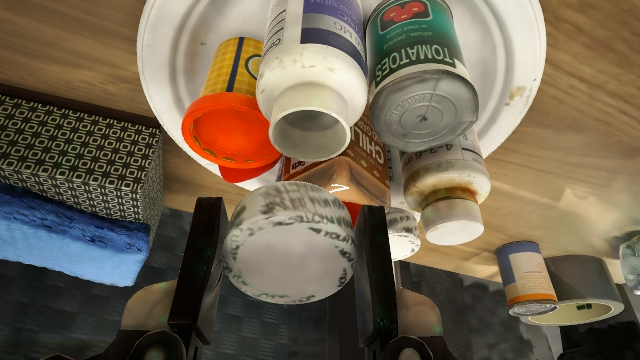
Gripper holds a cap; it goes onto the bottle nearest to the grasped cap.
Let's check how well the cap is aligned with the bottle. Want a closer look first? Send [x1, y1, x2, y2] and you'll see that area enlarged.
[170, 100, 420, 350]
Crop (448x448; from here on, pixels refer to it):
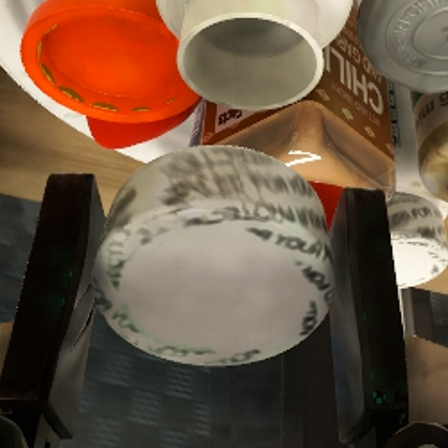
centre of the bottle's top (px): (250, 66)
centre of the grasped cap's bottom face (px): (219, 224)
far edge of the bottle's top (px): (246, 111)
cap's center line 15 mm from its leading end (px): (215, 287)
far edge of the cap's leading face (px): (216, 296)
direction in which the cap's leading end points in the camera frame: [-0.02, -0.59, 0.81]
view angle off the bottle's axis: 49°
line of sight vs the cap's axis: 43°
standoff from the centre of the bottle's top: 38.1 mm
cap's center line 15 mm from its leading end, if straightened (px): (213, 303)
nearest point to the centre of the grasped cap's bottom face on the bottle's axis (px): (242, 225)
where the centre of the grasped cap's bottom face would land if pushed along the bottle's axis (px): (230, 65)
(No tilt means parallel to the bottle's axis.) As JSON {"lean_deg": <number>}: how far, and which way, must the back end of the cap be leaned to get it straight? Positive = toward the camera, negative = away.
{"lean_deg": -19}
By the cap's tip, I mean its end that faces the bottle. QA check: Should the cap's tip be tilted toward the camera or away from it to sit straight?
The tip should be tilted 19° toward the camera.
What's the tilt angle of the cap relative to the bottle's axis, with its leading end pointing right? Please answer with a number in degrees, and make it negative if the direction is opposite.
-1
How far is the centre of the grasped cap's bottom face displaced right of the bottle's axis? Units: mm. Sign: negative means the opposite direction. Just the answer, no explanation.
-4.2
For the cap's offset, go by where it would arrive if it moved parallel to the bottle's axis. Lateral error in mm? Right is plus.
-4.2 mm
